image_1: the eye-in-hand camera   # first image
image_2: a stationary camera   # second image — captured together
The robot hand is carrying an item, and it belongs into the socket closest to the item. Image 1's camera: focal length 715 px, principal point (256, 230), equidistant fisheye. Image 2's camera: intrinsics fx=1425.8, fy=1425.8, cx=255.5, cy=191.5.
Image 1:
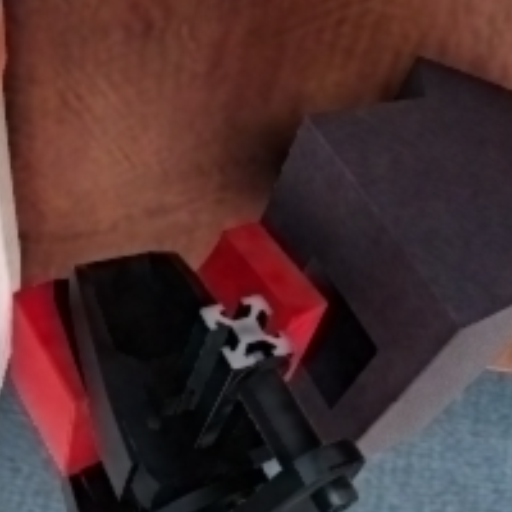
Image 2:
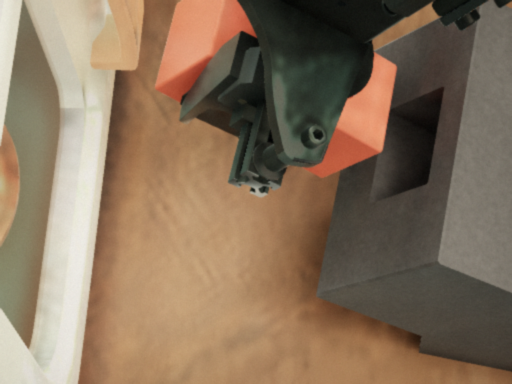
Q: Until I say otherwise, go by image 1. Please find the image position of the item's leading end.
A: (274, 302)
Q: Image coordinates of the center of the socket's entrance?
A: (322, 335)
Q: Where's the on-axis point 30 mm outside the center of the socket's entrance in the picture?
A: (215, 374)
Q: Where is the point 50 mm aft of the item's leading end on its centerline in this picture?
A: (81, 373)
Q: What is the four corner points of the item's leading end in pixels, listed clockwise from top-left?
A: (257, 219), (330, 303), (289, 380), (227, 300)
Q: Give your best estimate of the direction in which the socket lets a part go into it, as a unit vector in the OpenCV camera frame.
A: [0.84, -0.22, 0.51]
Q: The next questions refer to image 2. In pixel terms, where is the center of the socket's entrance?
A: (406, 146)
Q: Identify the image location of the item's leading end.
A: (359, 123)
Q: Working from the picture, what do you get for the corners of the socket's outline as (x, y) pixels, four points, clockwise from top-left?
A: (385, 111), (444, 85), (427, 183), (368, 204)
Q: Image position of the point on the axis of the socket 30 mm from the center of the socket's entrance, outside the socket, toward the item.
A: (319, 107)
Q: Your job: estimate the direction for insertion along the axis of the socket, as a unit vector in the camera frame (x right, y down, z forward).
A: [0.84, 0.34, 0.42]
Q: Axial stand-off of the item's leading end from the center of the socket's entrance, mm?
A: 10.6 mm
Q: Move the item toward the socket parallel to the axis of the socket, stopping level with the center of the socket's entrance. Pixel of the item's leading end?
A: (389, 135)
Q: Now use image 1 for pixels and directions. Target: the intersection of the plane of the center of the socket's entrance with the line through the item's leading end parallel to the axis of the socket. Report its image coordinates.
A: (309, 290)
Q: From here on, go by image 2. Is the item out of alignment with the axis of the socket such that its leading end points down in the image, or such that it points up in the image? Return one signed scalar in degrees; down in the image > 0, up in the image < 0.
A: 5
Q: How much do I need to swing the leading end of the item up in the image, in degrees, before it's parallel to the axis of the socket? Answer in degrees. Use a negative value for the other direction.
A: 5
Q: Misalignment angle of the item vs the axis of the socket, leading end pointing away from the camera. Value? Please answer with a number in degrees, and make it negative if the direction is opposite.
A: 2
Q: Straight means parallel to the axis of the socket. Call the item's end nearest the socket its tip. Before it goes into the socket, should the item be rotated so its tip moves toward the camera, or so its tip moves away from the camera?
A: It should be rotated so its tip moves toward the camera.
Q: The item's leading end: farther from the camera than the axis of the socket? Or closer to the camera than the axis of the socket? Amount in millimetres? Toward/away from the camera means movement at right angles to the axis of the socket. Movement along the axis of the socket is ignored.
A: Farther, 11.3 mm
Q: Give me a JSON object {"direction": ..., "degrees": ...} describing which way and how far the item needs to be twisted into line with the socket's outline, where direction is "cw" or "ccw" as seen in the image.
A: {"direction": "cw", "degrees": 6}
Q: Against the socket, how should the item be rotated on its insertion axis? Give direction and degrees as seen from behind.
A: Clockwise 6°
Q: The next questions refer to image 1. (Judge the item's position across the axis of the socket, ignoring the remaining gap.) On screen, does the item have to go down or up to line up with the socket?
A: Down
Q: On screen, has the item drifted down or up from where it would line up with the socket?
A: Up
